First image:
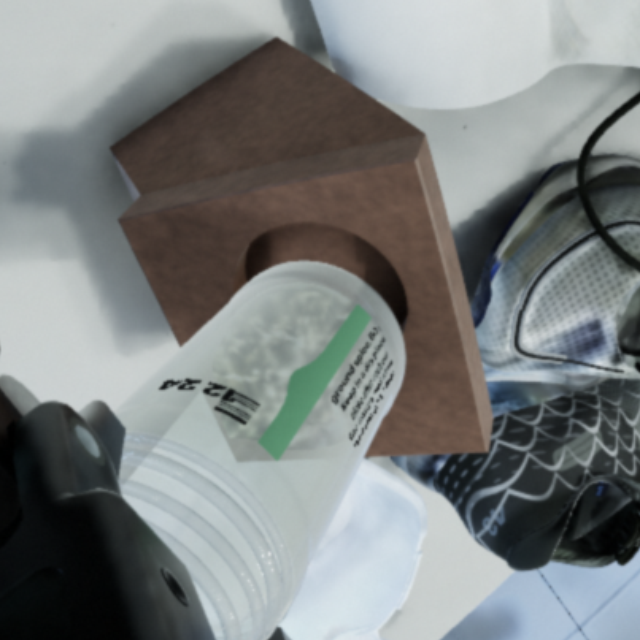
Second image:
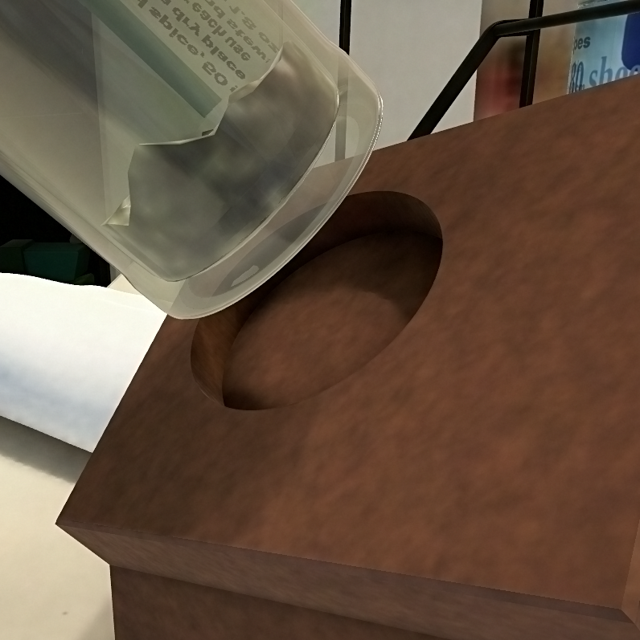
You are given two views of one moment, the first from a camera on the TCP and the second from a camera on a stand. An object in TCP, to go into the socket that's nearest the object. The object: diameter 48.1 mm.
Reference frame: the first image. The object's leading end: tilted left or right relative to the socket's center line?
Right
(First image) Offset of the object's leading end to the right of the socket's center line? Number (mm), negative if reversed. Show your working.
Leading end at (316, 346), socket at (318, 301)
Gap along the axis ≈ 18.1 mm
Pushed straight in, it lands at (332, 308)
Its miss has a component of 15.5 px right
Scale that way ≈ 3.64 px/mm
Offset = 15.5 / 3.64 = 4.3 mm
So: 4.3
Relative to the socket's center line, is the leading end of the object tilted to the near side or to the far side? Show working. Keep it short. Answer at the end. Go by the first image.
If it were straight, the object would be seen about 40° from end-on
It's seen about 32° from end-on
Its back end leans 40 - 32 = 8° to the near side, so its leading end points to the far side
So: Far side
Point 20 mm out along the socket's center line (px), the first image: (299, 344)
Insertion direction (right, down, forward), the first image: [0.32, -0.68, 0.66]
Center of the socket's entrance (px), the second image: (304, 295)
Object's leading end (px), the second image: (267, 206)
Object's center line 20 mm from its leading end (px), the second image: (178, 124)
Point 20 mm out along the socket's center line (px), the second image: (241, 216)
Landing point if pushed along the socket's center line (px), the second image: (323, 278)
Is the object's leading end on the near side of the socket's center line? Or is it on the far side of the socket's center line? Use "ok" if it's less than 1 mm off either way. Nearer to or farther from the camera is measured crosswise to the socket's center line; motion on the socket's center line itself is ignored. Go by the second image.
ok
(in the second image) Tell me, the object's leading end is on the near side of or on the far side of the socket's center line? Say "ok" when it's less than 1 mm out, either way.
ok
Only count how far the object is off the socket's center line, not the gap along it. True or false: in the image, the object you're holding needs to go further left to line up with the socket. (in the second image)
True
